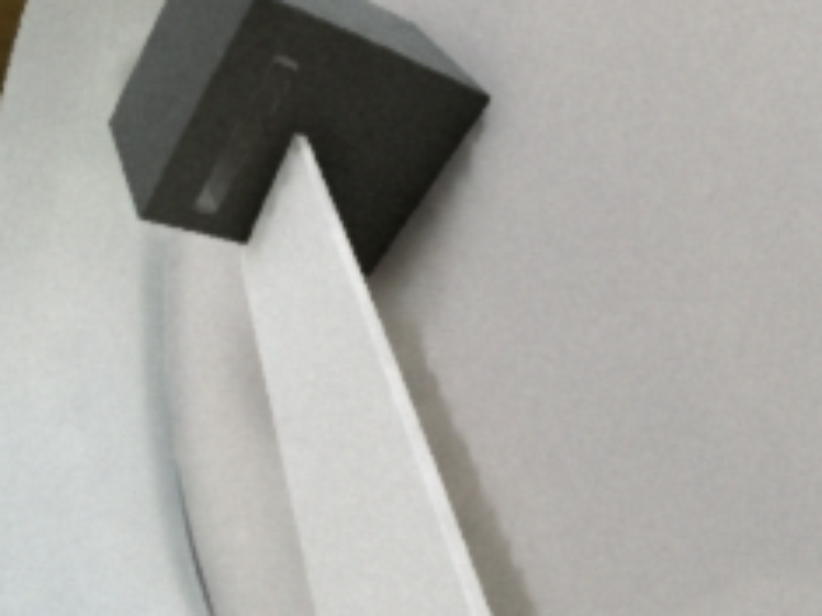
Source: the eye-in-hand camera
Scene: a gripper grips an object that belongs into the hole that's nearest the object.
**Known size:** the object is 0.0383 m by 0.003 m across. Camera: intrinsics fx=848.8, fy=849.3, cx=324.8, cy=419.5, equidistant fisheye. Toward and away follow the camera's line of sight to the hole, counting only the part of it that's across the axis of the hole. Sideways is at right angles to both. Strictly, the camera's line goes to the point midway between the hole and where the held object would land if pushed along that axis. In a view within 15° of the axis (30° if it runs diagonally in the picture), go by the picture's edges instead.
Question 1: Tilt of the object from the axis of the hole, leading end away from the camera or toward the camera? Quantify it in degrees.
Away, 8.6 deg
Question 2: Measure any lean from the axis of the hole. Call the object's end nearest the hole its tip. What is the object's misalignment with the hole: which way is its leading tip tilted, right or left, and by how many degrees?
Right, 6.1 degrees
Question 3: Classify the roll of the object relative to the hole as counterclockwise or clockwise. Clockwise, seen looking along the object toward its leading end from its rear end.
Counterclockwise
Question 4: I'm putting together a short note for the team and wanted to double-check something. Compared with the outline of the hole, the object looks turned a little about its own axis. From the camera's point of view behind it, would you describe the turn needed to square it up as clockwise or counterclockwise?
Clockwise
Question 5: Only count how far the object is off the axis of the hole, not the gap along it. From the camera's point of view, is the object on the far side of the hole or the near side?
The far side
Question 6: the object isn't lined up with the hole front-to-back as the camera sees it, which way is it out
back, away from the camera
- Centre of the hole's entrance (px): (243, 138)
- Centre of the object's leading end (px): (271, 199)
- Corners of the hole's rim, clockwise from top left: (273, 60), (295, 69), (216, 209), (195, 204)
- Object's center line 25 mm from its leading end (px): (286, 253)
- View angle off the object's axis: 30.6 deg
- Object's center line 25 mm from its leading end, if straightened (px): (303, 259)
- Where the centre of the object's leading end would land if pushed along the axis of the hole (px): (270, 196)
